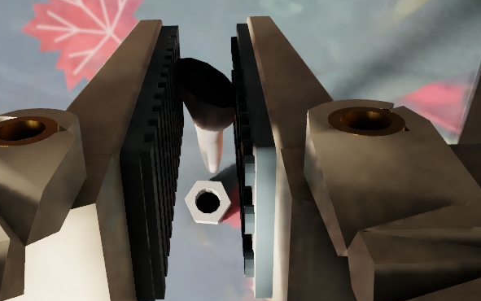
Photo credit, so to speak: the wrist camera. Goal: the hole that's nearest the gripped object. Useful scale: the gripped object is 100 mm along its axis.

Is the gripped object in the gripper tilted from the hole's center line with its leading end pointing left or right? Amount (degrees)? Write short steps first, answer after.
Leading end at (212, 167)
50 mm back along its center line: (210, 140)
If it were straight, that would be at (212, 139)
The difference has a component of 1.6 px left
At about 4.1 px/mm, that's 1.6 / 4.1 = 0.4 mm
Its upper end leans asin(0.4 / 50) = 0° that way
So: 0 deg

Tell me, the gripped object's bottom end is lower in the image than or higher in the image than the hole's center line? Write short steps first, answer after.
Leading end at (212, 167), hole at (207, 200)
Gap along the axis ≈ 18.2 mm
Pushed straight in, it lands at (212, 174)
Its miss has a component of 26.5 px toward the top of the picture
Scale that way ≈ 2.73 px/mm
Offset = 26.5 / 2.73 = 9.7 mm
So: Higher

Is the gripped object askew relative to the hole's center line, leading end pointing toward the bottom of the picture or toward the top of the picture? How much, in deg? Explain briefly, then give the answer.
Leading end at (212, 167)
50 mm back along its center line: (210, 140)
If it were straight, that would be at (212, 139)
The difference has a component of 0.8 px toward the bottom of the picture
At about 4.05 px/mm, that's 0.8 / 4.05 = 0.2 mm
Its upper end leans asin(0.2 / 50) = 0° that way
So: 0 deg
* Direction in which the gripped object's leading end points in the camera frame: [0.02, 0.09, 1.00]
